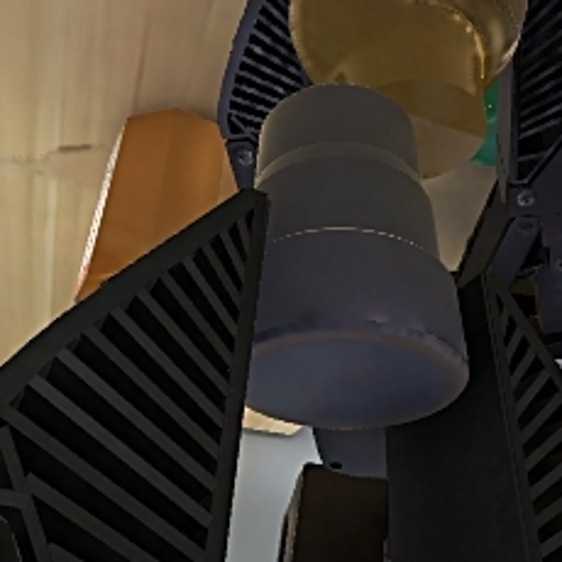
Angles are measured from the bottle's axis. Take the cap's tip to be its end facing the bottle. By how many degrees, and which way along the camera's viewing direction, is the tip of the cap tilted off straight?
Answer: 2.9° away from the camera

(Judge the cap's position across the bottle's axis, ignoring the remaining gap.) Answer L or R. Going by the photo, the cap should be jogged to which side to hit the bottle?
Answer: R

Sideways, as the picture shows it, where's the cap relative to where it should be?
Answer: Too far left

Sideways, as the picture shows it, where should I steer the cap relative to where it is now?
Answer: Further right
